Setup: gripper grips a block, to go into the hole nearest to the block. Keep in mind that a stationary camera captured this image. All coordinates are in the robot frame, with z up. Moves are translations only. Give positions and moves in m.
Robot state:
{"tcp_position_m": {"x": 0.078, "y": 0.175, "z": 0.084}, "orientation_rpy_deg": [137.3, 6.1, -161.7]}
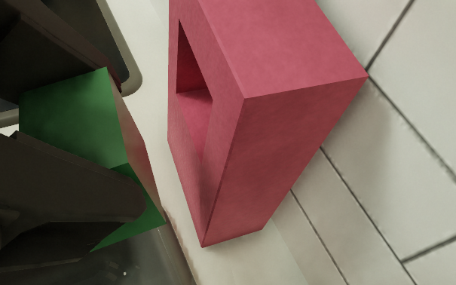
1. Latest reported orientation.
[137.3, 6.1, -161.7]
